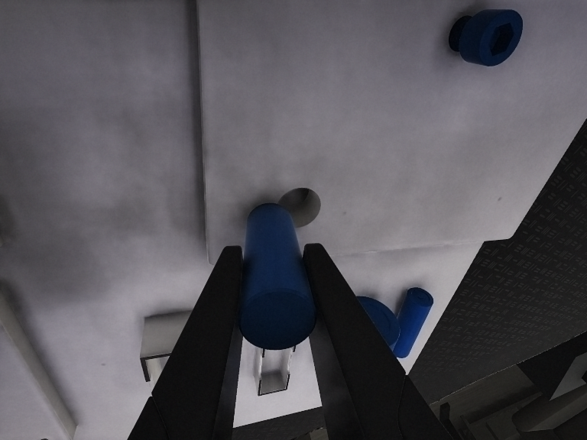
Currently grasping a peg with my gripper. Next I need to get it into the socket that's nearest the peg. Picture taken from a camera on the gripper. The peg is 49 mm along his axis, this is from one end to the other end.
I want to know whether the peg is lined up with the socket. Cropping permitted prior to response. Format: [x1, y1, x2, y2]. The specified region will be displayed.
[170, 130, 410, 370]
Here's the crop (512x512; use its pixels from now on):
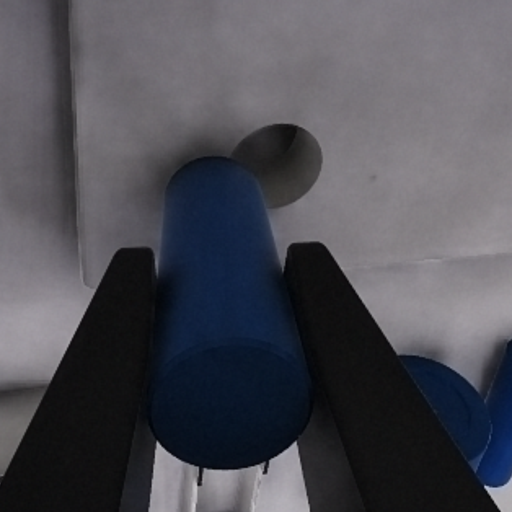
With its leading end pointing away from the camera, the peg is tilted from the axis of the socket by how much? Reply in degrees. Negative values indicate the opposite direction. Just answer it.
14
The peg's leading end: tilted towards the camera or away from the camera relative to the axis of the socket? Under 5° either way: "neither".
away
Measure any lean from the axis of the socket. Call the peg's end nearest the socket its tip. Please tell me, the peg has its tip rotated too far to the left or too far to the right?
Too far to the right.
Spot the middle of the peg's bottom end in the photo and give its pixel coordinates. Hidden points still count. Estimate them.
(213, 201)
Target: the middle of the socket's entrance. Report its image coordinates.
(275, 168)
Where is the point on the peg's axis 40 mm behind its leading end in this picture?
(226, 352)
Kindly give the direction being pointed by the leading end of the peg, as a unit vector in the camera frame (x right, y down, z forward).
[-0.10, -0.39, 0.91]
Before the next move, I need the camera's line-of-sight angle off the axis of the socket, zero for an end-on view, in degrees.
36°
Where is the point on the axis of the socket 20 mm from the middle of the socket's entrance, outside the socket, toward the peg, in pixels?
(314, 240)
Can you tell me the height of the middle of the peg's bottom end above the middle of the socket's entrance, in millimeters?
3.5 mm
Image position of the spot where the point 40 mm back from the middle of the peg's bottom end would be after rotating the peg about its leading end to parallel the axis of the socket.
(286, 397)
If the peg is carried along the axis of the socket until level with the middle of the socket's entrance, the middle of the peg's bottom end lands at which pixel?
(209, 189)
